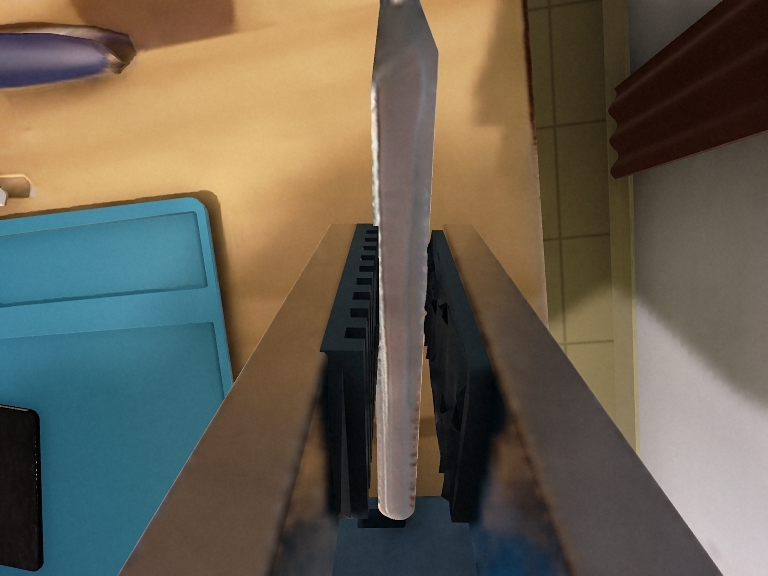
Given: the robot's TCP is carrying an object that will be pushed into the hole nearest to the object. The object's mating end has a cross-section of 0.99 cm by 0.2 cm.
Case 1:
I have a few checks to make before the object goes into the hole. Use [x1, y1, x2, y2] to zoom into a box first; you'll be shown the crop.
[320, 410, 470, 560]
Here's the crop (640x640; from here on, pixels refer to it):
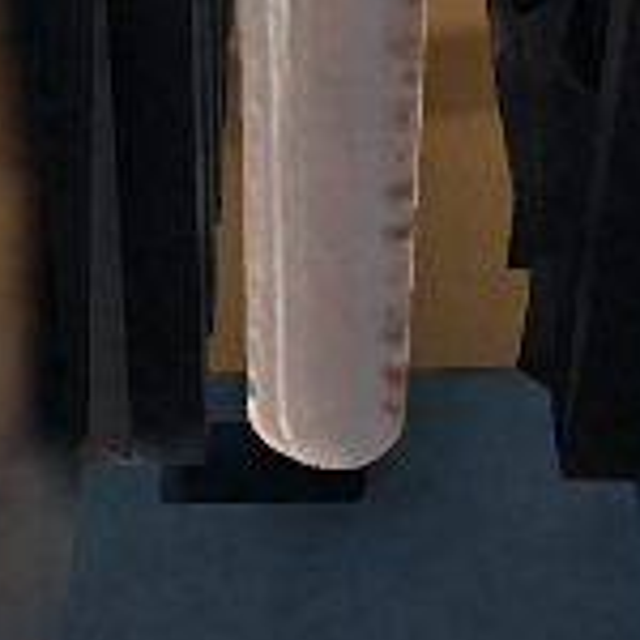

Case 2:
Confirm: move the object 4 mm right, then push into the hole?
Not yet. That move goes the wrong way. Swing the object's tail end 7.2 degrees left, pivoting on its leading end. Roll it 7.7 degrees counterclockwise, as seen from its tail end. Shift the object 4 mm left. Then guide it straight in.
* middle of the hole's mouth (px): (263, 461)
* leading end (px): (319, 455)
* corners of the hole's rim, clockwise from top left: (167, 422), (366, 419), (365, 502), (156, 504)
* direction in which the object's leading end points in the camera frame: [0.00, 0.89, 0.45]
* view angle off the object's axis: 33.1 degrees
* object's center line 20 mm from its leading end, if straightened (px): (280, 243)
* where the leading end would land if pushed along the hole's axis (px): (320, 458)
